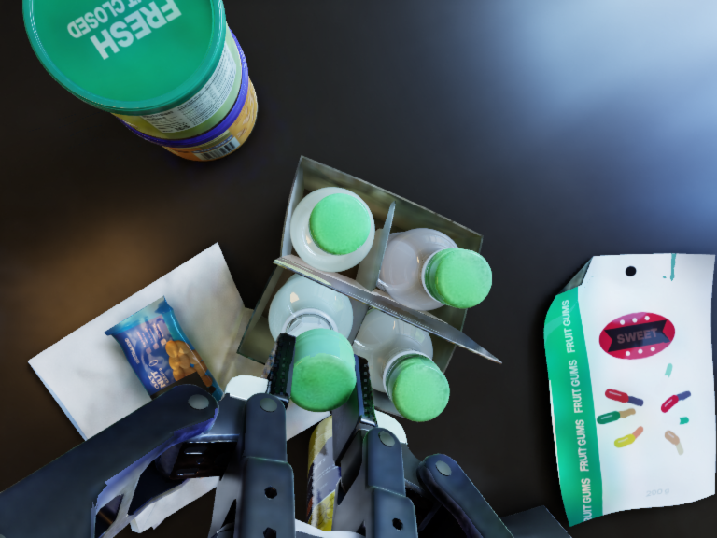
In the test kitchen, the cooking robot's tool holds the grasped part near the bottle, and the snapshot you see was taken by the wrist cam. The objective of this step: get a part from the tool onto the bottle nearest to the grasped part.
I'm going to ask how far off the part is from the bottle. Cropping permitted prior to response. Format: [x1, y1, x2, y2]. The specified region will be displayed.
[250, 300, 370, 420]
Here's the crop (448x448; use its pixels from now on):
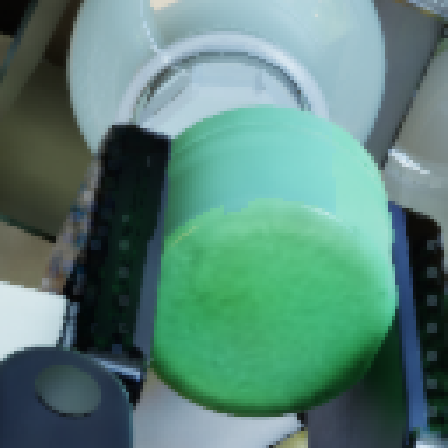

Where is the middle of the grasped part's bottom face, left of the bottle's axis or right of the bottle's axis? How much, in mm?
Right, 5 mm

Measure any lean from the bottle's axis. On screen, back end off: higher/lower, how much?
Lower, 17.5°

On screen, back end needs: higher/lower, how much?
Higher, 17.5°

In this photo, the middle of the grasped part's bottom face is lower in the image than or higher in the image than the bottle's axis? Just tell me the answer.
Lower

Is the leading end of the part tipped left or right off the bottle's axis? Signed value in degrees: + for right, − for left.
-0.3
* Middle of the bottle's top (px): (220, 173)
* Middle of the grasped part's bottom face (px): (262, 214)
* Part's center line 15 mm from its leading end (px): (264, 300)
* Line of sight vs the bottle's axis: 13.6°
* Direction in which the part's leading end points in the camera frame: [-0.10, -0.35, 0.93]

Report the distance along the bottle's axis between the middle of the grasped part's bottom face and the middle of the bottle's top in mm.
Can't tell exactly from nearly end-on: probably 2 to 21 mm. A look from the side would help.
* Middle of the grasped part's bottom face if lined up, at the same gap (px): (218, 201)
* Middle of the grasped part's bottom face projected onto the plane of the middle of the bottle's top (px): (261, 185)
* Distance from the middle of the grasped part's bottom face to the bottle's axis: 5 mm
